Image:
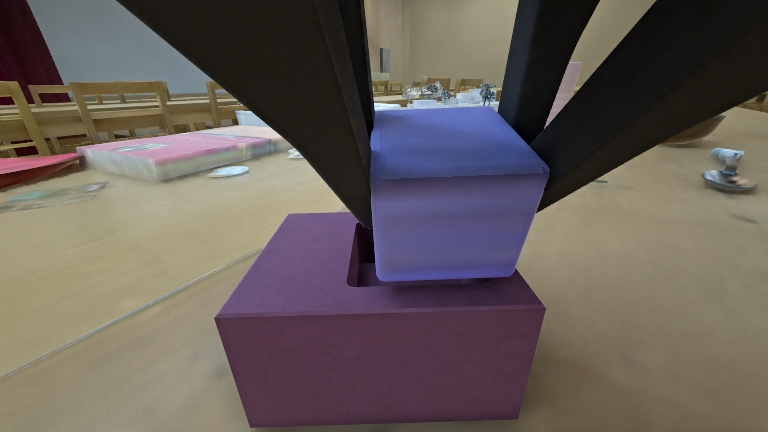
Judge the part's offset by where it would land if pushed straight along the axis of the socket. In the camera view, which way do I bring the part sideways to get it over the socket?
To the left

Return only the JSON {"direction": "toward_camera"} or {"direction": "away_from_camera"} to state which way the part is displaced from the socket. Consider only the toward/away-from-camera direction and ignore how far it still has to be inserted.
{"direction": "toward_camera"}

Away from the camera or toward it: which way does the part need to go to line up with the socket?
away

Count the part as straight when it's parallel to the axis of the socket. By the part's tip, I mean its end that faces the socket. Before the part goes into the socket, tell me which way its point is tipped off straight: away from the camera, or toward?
Away

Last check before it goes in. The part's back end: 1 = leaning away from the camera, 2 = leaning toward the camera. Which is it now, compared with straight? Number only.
2
